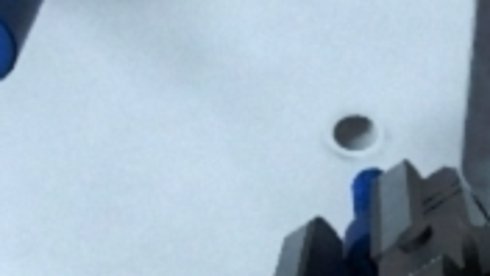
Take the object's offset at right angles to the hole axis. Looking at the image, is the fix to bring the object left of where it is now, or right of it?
The fix is to bring it left.
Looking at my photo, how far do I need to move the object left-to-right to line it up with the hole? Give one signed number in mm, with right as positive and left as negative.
-3.4 mm
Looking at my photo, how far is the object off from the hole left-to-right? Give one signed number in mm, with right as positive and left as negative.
+3.4 mm
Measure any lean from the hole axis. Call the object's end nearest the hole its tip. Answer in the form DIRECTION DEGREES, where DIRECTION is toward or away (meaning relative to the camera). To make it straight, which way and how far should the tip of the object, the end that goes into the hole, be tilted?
toward 14
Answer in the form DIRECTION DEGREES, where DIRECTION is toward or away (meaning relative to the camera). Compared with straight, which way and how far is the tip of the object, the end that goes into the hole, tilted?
away 14
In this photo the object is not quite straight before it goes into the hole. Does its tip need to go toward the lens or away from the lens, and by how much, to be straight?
Toward the lens, 14°
